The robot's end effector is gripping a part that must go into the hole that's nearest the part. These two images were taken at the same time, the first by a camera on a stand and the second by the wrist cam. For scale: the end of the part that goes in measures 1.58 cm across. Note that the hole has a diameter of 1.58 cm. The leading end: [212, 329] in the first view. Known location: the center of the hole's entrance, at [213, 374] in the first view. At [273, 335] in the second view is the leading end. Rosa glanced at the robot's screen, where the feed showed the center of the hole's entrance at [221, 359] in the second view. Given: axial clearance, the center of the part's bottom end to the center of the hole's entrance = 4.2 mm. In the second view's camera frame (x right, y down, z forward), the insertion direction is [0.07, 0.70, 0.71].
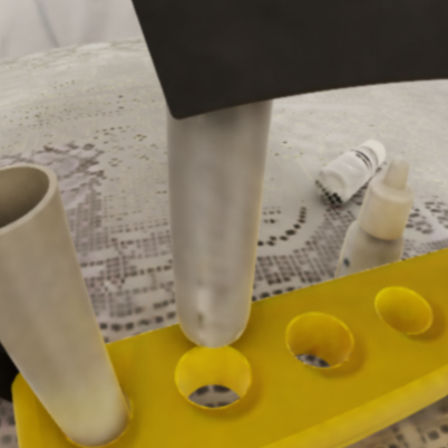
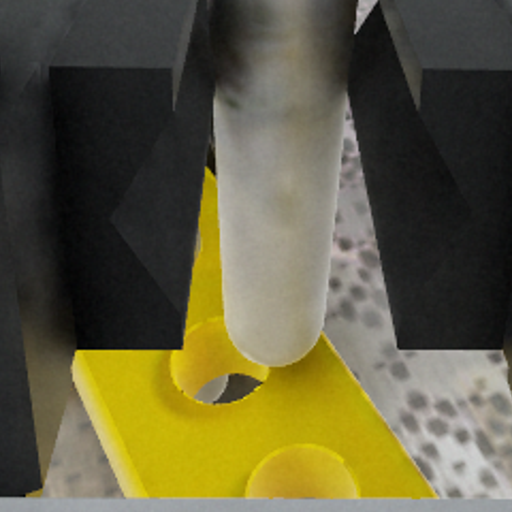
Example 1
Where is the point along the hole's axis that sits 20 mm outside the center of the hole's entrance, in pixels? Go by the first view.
[212, 315]
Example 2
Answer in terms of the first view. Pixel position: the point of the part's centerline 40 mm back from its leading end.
[216, 161]
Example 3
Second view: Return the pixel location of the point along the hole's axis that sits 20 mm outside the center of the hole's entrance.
[205, 286]
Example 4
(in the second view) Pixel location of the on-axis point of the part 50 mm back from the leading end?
[280, 108]
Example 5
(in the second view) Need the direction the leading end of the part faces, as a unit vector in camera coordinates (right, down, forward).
[-0.02, 0.71, 0.71]
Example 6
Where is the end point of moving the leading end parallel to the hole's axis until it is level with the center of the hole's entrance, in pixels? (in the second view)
[275, 350]
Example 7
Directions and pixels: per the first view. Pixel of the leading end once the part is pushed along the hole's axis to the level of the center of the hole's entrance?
[213, 341]
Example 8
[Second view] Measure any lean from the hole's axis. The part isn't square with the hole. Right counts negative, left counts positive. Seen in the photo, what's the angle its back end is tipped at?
-5°
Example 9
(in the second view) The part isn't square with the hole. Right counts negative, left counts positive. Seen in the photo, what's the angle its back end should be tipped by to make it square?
5°
